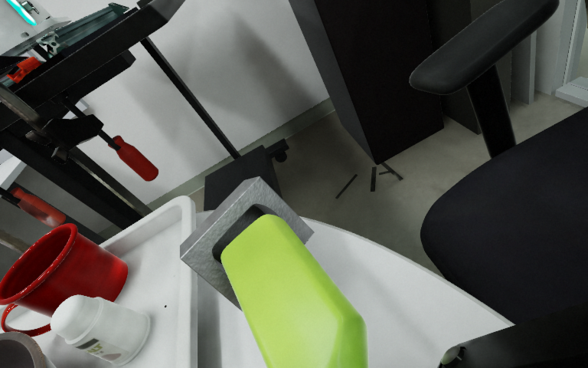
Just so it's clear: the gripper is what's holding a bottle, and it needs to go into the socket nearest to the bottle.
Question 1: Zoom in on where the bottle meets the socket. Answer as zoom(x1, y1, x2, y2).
zoom(160, 108, 420, 368)
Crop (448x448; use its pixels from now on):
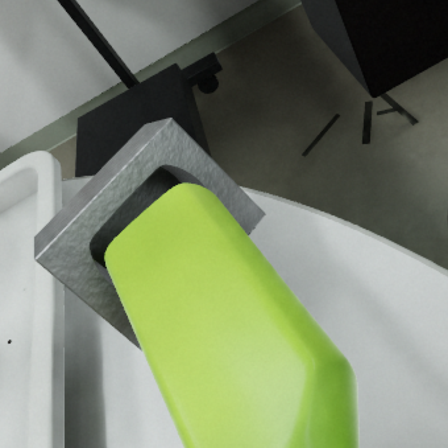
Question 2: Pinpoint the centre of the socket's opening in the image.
[156, 230]
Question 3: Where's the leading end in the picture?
[164, 234]
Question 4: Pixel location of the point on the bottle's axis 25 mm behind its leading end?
[193, 281]
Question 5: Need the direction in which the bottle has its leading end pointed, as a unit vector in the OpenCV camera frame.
[-0.46, -0.44, 0.77]
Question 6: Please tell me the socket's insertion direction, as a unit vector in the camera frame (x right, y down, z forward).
[-0.37, 0.04, 0.93]
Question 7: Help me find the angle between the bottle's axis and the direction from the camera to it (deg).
44
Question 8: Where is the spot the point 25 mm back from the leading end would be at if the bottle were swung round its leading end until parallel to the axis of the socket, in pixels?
[184, 246]
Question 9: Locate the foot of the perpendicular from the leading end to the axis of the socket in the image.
[162, 234]
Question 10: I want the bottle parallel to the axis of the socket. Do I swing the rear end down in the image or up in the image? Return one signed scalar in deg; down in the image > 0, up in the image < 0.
-28
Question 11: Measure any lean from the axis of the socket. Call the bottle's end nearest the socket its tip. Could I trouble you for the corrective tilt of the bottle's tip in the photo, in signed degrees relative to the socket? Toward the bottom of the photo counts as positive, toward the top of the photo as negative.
+28°
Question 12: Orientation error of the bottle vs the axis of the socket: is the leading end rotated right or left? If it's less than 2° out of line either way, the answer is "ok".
left
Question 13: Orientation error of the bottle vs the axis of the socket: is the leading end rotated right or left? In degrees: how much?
9° left
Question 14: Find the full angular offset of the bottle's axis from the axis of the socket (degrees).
30
